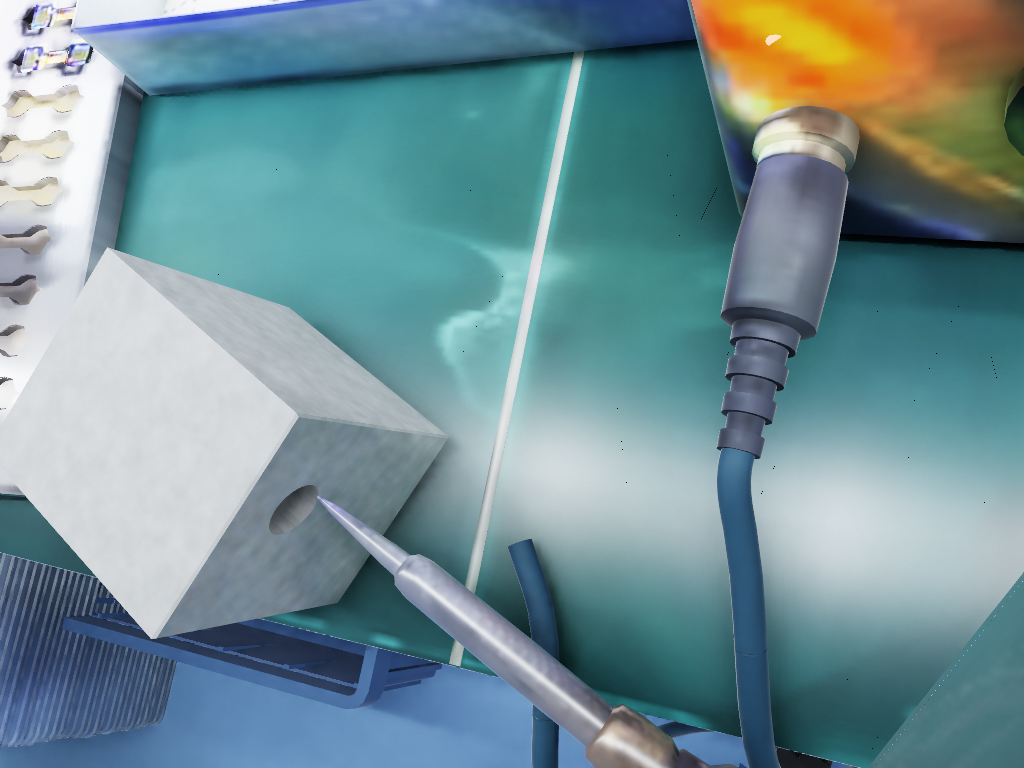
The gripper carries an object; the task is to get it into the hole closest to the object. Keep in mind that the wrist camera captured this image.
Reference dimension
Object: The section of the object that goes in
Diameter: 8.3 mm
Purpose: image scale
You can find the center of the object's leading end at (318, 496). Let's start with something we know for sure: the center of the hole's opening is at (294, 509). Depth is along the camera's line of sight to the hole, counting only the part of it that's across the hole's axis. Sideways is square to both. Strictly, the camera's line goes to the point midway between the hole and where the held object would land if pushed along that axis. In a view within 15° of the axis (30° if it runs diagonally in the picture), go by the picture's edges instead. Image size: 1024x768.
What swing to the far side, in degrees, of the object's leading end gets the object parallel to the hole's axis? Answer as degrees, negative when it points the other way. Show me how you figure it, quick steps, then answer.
If it were straight, the object would be seen about 63° from end-on
It's seen about 74° from end-on
Its back end leans 74 - 63 = 11° to the far side, so its leading end points to the near side
Final answer: 11
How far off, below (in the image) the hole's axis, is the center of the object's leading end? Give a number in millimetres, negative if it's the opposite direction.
-4.7
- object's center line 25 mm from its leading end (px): (420, 579)
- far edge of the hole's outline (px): (304, 519)
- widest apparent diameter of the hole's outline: 64 px
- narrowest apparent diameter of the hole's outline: 29 px
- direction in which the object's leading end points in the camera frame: [-0.79, -0.59, 0.19]
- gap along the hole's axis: 1.9 mm
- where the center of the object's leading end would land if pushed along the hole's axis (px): (311, 490)
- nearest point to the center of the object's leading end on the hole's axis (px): (301, 516)
